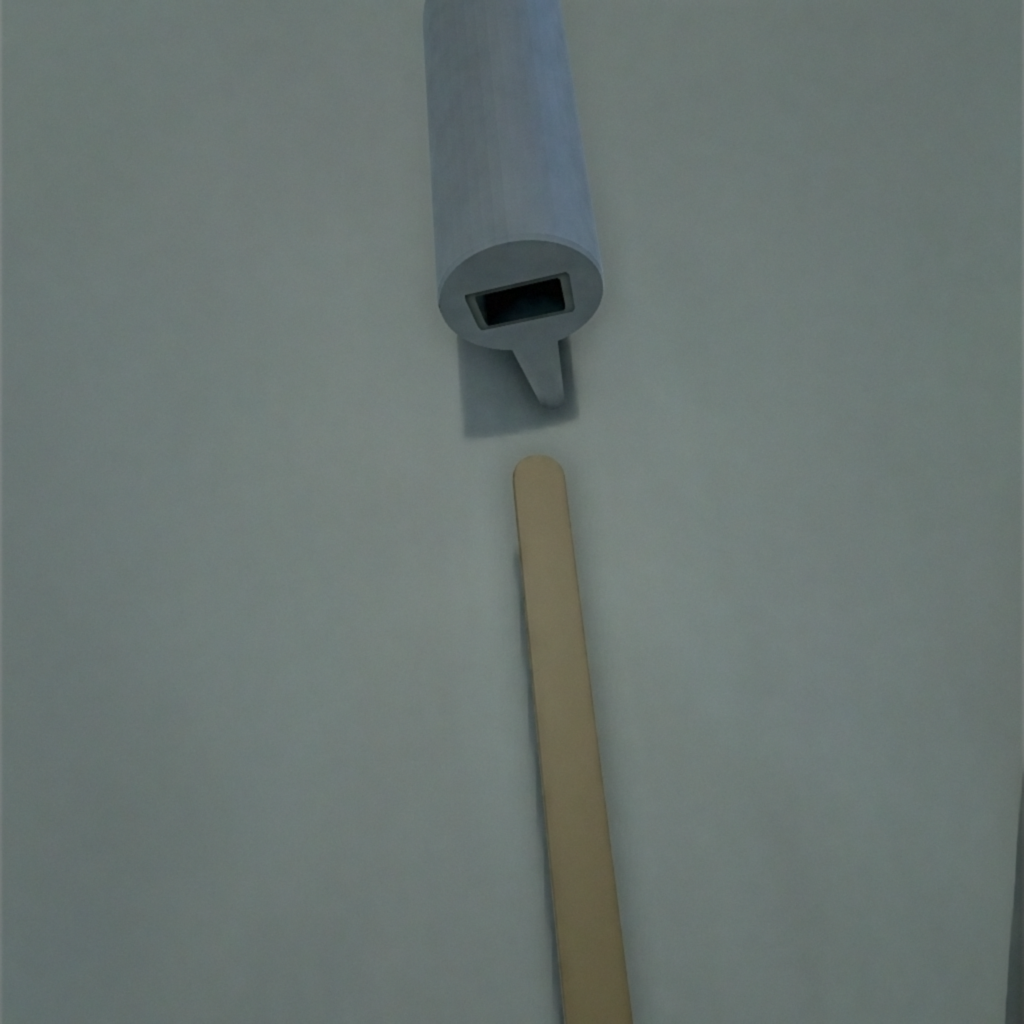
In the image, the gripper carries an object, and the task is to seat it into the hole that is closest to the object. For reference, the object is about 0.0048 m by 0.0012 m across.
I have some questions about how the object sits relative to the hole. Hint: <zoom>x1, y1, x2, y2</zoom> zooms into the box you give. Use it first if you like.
<zoom>270, 210, 880, 820</zoom>
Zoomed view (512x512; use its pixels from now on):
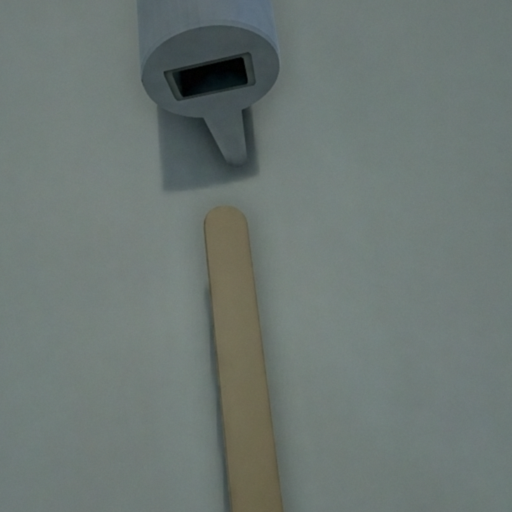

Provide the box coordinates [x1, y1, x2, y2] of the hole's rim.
[171, 56, 248, 97]

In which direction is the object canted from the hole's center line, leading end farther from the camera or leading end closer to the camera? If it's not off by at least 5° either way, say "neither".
neither

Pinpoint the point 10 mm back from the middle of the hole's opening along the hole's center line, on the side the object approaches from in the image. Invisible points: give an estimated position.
(218, 151)

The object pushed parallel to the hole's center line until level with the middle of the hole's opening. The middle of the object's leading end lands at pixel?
(209, 77)

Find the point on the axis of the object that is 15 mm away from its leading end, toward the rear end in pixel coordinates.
(238, 342)

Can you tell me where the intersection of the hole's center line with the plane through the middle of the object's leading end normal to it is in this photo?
(224, 207)

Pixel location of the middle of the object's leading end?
(223, 207)

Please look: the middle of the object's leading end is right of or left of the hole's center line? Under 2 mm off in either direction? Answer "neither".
neither

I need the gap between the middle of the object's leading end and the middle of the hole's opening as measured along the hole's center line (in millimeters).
17.0

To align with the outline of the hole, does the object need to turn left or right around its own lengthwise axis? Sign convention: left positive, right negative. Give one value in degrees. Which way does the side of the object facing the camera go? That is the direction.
16.2

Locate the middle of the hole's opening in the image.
(210, 78)

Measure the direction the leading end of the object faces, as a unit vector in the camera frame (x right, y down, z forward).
[-0.09, -0.96, 0.27]
